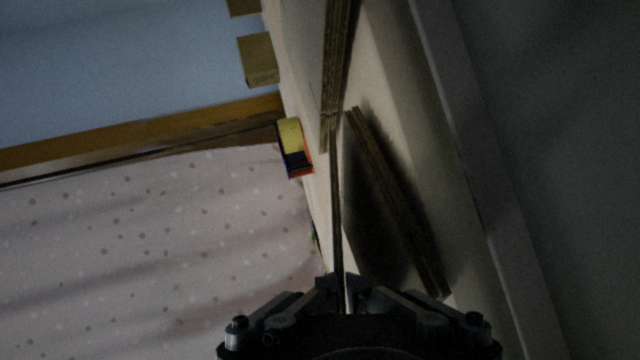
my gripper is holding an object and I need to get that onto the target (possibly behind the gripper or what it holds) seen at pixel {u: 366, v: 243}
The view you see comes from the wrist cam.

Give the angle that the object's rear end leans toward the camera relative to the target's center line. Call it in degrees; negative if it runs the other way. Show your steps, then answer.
If it were straight, the object would be seen about 84° from end-on
It's seen about 88° from end-on
Its rear end leans 88 - 84 = 4° away from the camera, so its leading end points toward the camera
Answer: -4

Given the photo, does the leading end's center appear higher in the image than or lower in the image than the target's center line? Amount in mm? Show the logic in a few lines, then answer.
Leading end at (338, 270), target at (366, 243)
Gap along the axis ≈ 37.1 mm
Pushed straight on, it lands at (374, 260)
Its miss has a component of 18.4 px down in the image
Scale that way ≈ 1.02 px/mm
Offset = 18.4 / 1.02 = 18.0 mm
Answer: 18.0 mm lower

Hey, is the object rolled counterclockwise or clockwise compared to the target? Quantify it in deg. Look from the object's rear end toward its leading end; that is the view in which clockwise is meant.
3 degrees counterclockwise

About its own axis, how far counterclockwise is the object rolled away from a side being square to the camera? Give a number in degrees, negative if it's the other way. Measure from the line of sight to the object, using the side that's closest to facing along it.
22
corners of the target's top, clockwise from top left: (343, 110), (430, 300), (385, 349), (339, 218)
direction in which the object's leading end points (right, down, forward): [1.00, -0.02, -0.01]
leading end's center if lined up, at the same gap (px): (332, 252)
